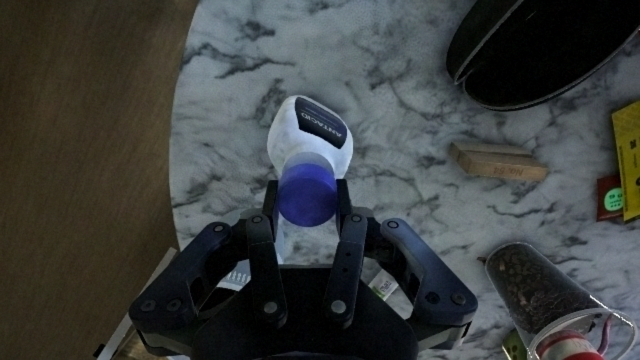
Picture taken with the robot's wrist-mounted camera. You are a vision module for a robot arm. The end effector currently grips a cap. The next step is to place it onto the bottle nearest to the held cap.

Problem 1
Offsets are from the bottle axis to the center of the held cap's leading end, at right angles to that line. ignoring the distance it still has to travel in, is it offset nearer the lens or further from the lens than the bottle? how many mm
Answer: further from the lens, 6.1 mm
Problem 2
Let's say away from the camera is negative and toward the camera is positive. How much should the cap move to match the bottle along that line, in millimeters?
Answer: +6.1 mm
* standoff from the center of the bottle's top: 7.1 mm
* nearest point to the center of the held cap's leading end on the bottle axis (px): (307,181)
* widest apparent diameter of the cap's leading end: 60 px
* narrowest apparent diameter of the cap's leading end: 51 px
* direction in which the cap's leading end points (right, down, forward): [-0.02, -0.52, 0.85]
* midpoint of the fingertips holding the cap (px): (307,190)
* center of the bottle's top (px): (307,176)
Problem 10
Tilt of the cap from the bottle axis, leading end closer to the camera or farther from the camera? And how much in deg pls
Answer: closer, 5°
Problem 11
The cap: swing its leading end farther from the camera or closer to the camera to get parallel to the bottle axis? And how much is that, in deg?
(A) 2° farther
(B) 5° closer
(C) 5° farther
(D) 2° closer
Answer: C
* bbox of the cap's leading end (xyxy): [278, 163, 337, 214]
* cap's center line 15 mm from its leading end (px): (307,203)
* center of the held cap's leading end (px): (307,189)
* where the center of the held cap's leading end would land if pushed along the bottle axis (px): (308,184)
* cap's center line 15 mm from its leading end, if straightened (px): (307,201)
